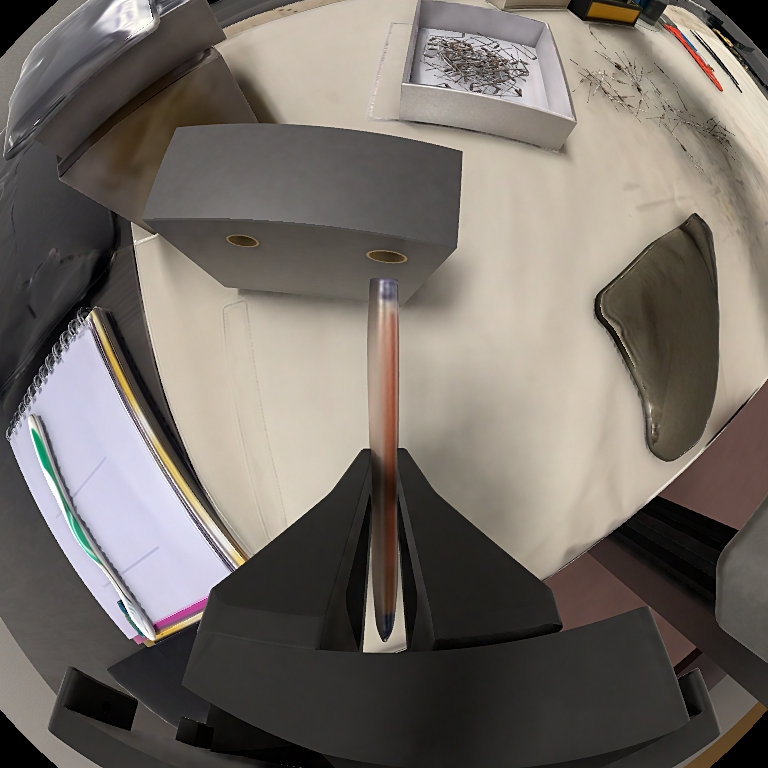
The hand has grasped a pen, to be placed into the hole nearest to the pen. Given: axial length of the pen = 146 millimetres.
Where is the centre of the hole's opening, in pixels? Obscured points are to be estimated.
x=386, y=256

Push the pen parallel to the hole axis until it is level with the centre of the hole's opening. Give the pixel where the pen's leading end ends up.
x=386, y=258

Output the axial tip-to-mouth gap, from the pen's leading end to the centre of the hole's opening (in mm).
8 mm

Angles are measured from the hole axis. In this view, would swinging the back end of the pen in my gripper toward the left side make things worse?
No

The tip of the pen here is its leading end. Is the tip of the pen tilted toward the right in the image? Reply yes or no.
no

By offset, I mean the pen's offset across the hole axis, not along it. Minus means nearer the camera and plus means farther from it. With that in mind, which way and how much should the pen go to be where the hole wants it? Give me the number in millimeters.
-2 mm

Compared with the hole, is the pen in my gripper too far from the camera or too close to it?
It's too far from the camera.

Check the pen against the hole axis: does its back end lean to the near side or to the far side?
far side

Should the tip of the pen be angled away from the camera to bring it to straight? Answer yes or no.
yes

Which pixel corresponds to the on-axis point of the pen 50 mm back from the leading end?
x=384, y=433

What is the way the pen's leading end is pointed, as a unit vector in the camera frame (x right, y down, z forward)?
[0.00, -1.00, -0.09]
